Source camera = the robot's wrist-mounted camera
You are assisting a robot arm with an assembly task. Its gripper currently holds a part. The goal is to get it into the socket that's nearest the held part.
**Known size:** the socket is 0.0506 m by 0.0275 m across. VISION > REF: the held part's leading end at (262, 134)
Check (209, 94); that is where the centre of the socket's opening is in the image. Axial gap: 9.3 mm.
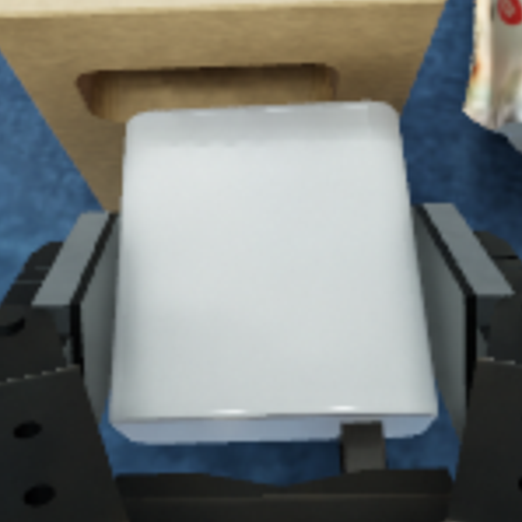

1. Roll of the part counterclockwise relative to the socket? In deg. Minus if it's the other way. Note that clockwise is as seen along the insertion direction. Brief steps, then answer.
Across its leading end, its midline runs from (133, 140) to (393, 129)
Matched to the socket, that would run from (132, 138) to (393, 131)
So it's rolled about 2° counterclockwise
=> +2

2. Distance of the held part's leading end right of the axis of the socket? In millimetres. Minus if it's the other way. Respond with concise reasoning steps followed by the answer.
Leading end at (262, 134), socket at (209, 94)
Gap along the axis ≈ 9.3 mm
Pushed straight in, it lands at (260, 89)
Its miss has a component of 51.6 px right
Scale that way ≈ 5.05 px/mm
Offset = 51.6 / 5.05 = 10.2 mm
=> +10.2

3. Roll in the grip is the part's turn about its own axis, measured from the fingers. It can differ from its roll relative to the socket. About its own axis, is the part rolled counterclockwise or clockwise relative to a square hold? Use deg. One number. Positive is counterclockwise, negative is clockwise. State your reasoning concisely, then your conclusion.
Across its leading end, its midline runs from (133, 140) to (393, 129)
Square in the fingers, that would run from (132, 138) to (392, 131)
So it's rolled about 2° counterclockwise
=> +2

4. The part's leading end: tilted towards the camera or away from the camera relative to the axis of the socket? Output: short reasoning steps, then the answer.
If it were straight, the part would be seen about 71° from end-on
It's seen about 65° from end-on
Its tail end leans 71 - 65 = 6° towards the camera, so its leading end points away from the camera
=> away

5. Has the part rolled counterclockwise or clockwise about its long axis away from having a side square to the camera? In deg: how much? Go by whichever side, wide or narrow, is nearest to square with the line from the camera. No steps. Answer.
counterclockwise, 1°

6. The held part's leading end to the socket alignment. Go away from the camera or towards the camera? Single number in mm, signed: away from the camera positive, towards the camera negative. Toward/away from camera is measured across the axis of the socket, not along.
+2.0

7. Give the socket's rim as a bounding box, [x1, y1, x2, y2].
[68, 62, 341, 122]

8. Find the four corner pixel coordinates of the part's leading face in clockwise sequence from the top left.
(121, 109), (399, 96), (387, 157), (144, 167)

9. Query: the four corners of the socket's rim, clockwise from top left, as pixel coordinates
(68, 71), (341, 62), (331, 114), (94, 122)

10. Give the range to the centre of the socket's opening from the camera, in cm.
17.1 cm

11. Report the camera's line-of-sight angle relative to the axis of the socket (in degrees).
68°

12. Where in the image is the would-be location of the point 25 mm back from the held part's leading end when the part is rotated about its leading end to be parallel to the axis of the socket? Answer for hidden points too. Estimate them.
(267, 269)
